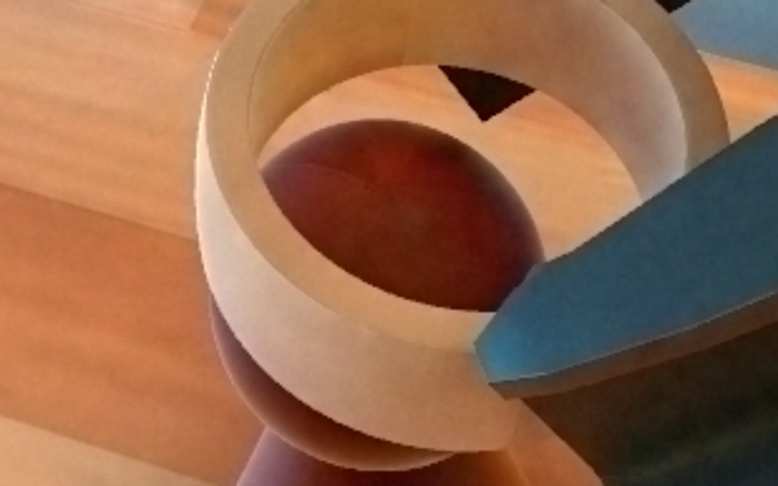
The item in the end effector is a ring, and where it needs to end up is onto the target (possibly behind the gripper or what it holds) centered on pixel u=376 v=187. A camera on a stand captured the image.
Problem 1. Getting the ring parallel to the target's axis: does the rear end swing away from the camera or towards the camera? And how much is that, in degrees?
1 degree away
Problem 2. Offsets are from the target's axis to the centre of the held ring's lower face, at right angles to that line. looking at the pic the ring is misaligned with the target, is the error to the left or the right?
to the right
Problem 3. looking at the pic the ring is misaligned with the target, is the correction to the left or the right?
to the left
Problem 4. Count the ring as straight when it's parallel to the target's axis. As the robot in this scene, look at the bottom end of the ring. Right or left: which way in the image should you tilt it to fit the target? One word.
right
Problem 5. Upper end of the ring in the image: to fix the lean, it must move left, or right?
left
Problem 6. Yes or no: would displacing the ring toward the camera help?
No
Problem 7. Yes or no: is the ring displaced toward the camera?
Yes
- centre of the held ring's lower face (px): (446, 229)
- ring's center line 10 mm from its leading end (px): (460, 160)
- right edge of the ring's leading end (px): (694, 245)
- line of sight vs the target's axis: 36 degrees
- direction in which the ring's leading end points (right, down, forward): [-0.04, 0.63, 0.78]
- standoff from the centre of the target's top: 3.6 mm
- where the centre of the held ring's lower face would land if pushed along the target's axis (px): (445, 254)
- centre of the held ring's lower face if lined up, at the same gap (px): (376, 162)
